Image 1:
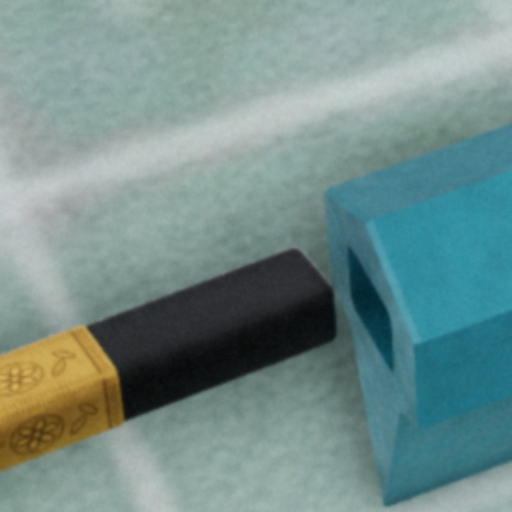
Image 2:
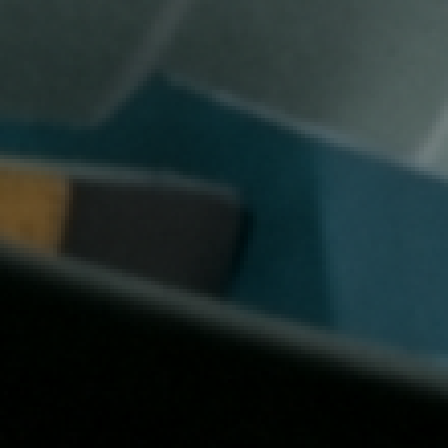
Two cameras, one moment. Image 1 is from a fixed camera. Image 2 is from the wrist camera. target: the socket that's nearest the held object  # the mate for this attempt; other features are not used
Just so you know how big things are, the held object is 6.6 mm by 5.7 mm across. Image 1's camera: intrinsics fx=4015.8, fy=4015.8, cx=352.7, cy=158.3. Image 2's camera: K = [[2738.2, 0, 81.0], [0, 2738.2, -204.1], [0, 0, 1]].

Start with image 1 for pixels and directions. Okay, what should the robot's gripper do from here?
Tilt the held object's back end 5 deg to the far side, pivoting on its leading end. Twist it 8 deg clockwise, as seen from its back end. Shift the held object 2.5 mm toward the bottom of the picture and 0.9 mm to the far side. Then push it straight in.
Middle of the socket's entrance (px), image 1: [370, 309]
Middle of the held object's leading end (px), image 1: [321, 291]
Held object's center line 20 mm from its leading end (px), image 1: [78, 383]
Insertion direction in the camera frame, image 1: [0.92, -0.32, 0.24]
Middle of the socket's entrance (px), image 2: [170, 263]
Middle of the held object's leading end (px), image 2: [187, 246]
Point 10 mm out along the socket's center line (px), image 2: [70, 241]
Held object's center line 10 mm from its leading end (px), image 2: [89, 241]
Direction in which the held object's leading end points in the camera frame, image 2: [0.48, 0.16, 0.86]
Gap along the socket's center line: 3.4 mm
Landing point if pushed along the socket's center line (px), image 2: [218, 253]
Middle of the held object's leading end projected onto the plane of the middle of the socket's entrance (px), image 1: [362, 276]
